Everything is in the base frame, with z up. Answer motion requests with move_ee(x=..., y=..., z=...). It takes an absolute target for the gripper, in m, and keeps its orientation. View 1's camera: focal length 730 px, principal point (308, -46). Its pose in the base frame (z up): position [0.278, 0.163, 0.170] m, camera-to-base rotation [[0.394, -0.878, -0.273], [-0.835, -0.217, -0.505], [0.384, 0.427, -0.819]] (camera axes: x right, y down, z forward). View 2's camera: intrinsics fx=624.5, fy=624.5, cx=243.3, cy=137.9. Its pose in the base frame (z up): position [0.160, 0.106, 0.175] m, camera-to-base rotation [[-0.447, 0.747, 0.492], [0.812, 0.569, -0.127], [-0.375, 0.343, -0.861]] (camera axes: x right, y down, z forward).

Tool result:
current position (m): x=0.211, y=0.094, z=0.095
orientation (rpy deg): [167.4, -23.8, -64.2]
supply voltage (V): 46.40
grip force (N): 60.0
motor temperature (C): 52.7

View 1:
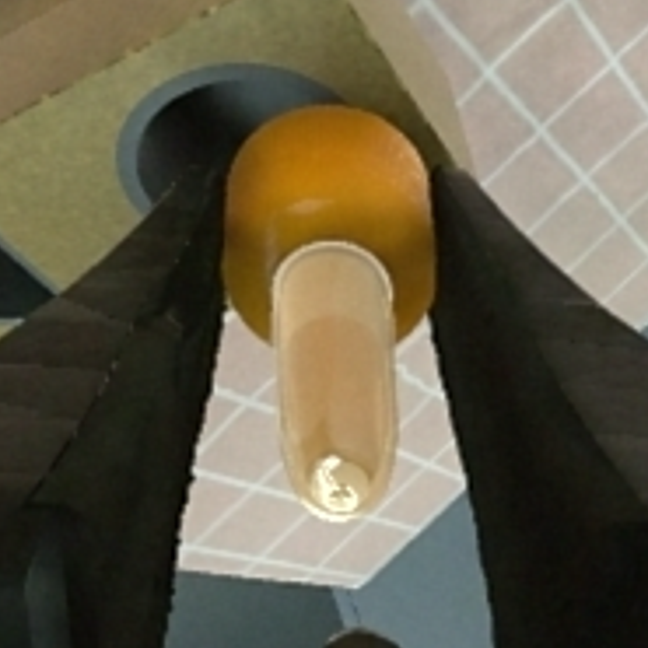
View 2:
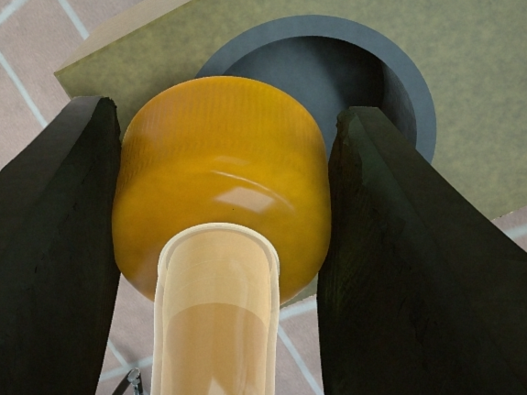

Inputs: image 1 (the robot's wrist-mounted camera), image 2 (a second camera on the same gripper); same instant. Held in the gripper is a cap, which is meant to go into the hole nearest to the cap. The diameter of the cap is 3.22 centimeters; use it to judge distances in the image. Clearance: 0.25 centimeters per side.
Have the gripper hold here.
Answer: move_ee(x=0.211, y=0.094, z=0.095)
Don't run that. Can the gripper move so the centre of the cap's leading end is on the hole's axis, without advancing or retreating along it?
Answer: move_ee(x=0.205, y=0.105, z=0.090)
